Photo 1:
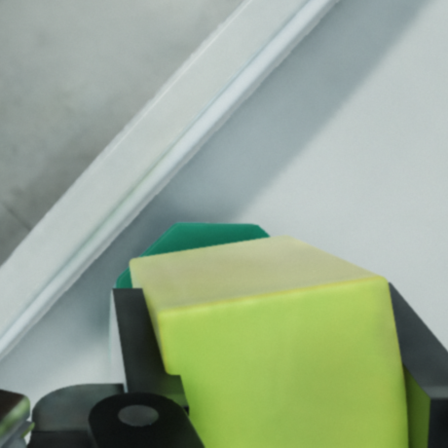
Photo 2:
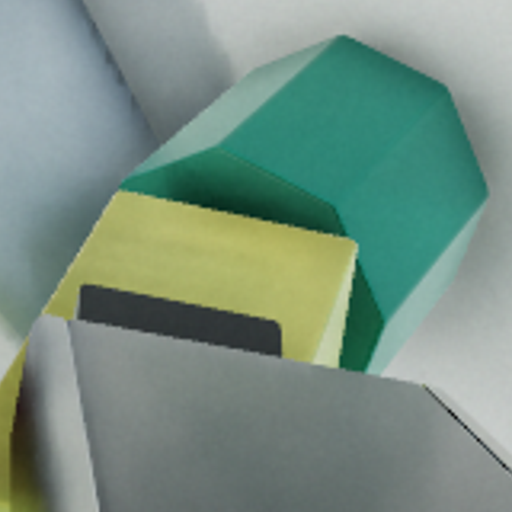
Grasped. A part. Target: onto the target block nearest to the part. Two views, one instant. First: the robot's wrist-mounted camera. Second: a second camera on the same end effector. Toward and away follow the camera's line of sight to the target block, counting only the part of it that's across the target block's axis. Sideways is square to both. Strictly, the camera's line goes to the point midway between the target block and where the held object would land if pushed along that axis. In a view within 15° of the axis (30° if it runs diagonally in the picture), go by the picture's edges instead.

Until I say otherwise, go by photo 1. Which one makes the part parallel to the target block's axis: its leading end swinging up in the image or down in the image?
Down
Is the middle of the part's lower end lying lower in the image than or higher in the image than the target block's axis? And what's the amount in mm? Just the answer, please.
0 mm
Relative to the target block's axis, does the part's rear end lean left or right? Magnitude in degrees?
1° right
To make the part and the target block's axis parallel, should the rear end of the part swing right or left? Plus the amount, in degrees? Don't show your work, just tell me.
1° left
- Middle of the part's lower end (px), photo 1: x=221, y=325
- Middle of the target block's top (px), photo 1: x=218, y=324
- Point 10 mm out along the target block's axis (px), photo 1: x=225, y=322
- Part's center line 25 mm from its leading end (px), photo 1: x=245, y=353
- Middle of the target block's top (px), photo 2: x=236, y=303
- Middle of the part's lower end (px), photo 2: x=224, y=319
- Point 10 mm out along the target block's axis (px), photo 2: x=201, y=340
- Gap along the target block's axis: 4 mm
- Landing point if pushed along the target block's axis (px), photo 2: x=239, y=303
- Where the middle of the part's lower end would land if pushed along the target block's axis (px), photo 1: x=218, y=326
